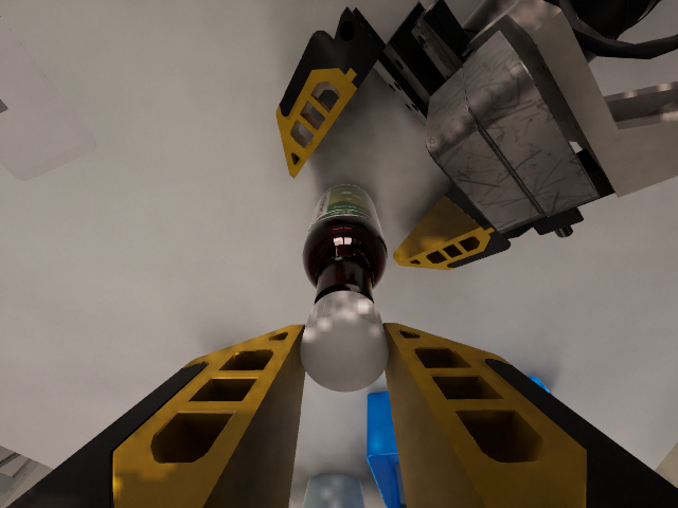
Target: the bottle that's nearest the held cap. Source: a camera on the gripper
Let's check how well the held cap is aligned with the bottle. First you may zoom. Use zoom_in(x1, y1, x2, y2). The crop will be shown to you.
zoom_in(250, 240, 420, 410)
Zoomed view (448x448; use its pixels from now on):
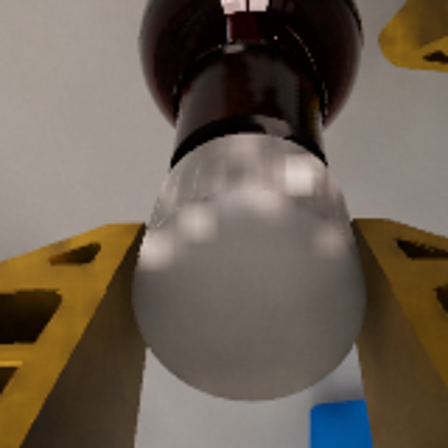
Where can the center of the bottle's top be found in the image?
(248, 178)
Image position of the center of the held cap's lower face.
(250, 224)
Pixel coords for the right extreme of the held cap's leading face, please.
(348, 226)
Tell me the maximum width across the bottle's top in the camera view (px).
160 px
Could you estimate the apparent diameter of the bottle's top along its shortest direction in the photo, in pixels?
119 px
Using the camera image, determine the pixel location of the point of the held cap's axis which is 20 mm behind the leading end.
(248, 307)
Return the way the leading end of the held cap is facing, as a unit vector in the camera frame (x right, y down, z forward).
[0.04, -0.21, 0.98]
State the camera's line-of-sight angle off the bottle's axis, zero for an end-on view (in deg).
43°
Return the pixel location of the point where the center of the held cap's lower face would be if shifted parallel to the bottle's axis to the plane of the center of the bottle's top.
(250, 190)
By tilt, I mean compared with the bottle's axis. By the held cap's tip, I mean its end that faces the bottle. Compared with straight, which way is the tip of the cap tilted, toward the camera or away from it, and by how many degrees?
Away from the camera, 19°
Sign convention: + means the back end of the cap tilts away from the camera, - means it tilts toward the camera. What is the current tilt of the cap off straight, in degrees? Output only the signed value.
-19
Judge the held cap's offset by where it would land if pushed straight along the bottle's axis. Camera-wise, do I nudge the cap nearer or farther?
nearer
